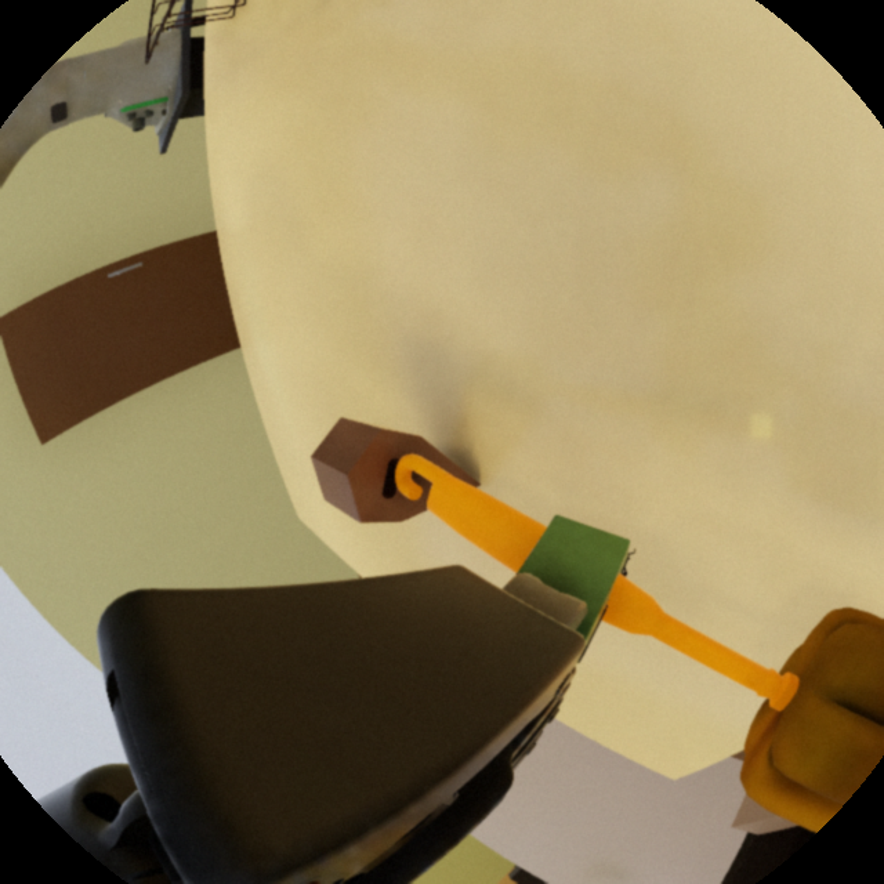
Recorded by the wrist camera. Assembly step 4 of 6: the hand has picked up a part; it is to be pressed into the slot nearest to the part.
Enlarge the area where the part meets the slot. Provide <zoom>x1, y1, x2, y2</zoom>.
<zoom>310, 390, 520, 600</zoom>
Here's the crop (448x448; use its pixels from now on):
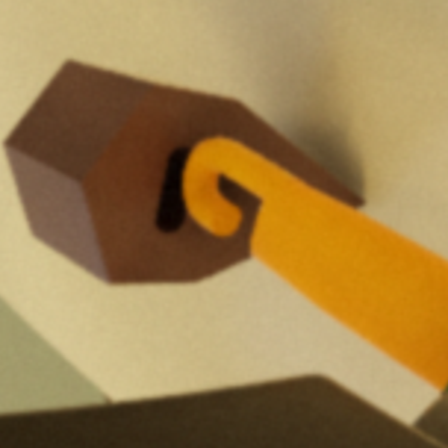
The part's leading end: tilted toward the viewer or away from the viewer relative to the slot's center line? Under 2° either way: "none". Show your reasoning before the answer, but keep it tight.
If it were straight, the part would be seen about 43° from end-on
It's seen about 42° from end-on
Its tail end leans 43 - 42 = 1° toward the viewer, so its leading end points away from the viewer
Final answer: none
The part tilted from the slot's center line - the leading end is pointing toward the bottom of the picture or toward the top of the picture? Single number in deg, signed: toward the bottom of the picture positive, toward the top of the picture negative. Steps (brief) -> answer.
Leading end at (192, 164)
50 mm back along its center line: (381, 285)
If it were straight, that would be at (404, 242)
The difference has a component of 48.2 px toward the bottom of the picture
At about 6.64 px/mm, that's 48.2 / 6.64 = 7.3 mm
Its tail end leans asin(7.3 / 50) = 8° that way, so its leading end points toward the top of the picture
Final answer: -8
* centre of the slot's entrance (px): (176, 190)
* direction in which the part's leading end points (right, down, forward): [-0.64, -0.32, 0.70]
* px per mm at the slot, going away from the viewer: 3.8
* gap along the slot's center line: 2.9 mm
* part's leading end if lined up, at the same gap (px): (186, 194)
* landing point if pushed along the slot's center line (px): (182, 161)
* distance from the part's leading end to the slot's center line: 5.9 mm
